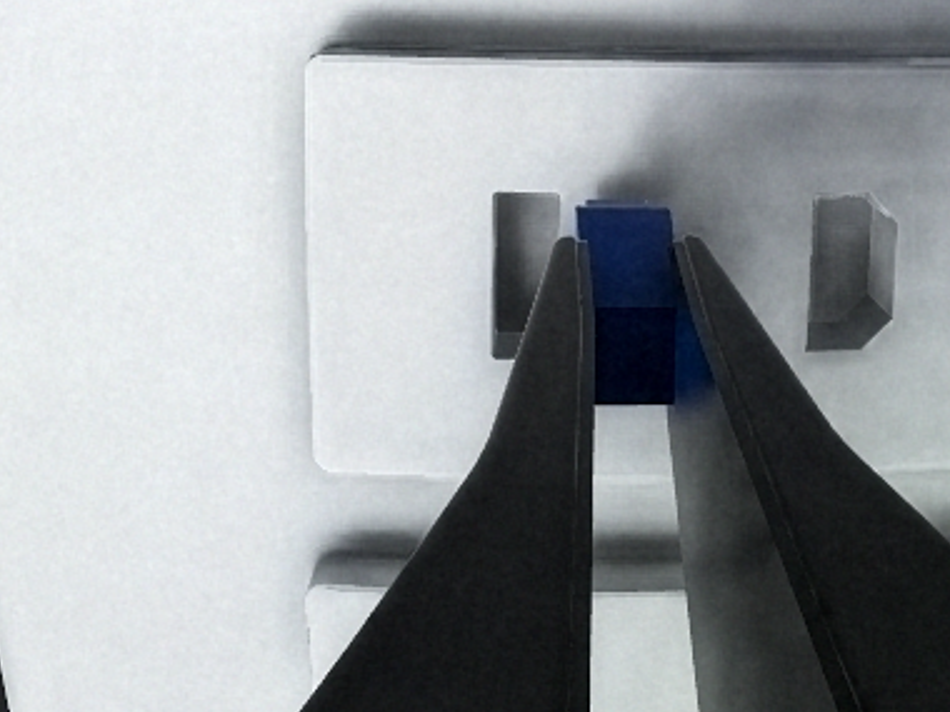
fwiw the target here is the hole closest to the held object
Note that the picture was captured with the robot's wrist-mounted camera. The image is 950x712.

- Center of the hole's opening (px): (525, 277)
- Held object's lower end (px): (613, 278)
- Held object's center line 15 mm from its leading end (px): (623, 319)
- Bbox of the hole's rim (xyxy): [491, 191, 561, 359]
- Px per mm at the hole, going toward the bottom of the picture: 8.6
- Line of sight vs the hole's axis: 15°
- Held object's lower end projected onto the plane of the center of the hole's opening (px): (612, 274)
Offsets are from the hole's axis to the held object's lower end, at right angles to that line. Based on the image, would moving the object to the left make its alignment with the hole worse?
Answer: No
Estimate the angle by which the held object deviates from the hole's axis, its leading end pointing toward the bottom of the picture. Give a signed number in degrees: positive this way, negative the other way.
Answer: -1
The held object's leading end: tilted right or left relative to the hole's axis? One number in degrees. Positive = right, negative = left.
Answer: 0
